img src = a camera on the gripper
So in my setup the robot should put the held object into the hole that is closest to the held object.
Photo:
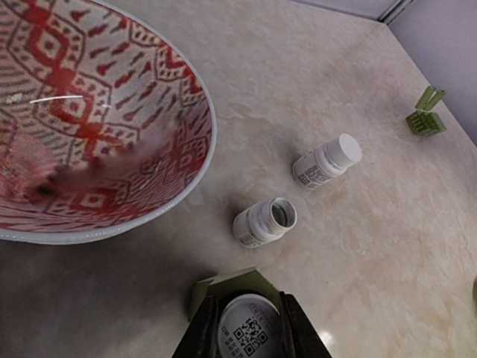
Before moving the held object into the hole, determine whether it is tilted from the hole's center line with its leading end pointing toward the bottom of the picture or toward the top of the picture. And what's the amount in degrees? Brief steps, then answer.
Leading end at (251, 329)
10 mm back along its center line: (250, 334)
If it were straight, that would be at (251, 337)
The difference has a component of 2.9 px toward the top of the picture
At about 3.11 px/mm, that's 2.9 / 3.11 = 0.9 mm
Its back end leans asin(0.9 / 10) = 5° that way, so its leading end points toward the bottom of the picture
=> 5° down
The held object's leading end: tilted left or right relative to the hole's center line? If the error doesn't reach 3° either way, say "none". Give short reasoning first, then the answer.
Leading end at (251, 329)
10 mm back along its center line: (250, 334)
If it were straight, that would be at (251, 337)
The difference has a component of 0.6 px left
At about 2.73 px/mm, that's 0.6 / 2.73 = 0.2 mm
Its back end leans asin(0.2 / 10) = 1° that way, so its leading end points right
=> none
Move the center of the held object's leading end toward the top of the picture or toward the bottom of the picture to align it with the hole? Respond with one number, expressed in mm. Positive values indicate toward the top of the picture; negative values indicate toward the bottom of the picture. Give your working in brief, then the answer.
Leading end at (251, 329), hole at (245, 326)
Gap along the axis ≈ 3.6 mm
Pushed straight in, it lands at (250, 326)
Its miss has a component of 0.7 px toward the bottom of the picture
Scale that way ≈ 2.7 px/mm
Offset = 0.7 / 2.7 = 0.3 mm
=> +0.3
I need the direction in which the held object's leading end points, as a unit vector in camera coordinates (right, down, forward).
[0.06, 0.37, 0.93]
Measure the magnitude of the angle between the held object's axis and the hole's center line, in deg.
6
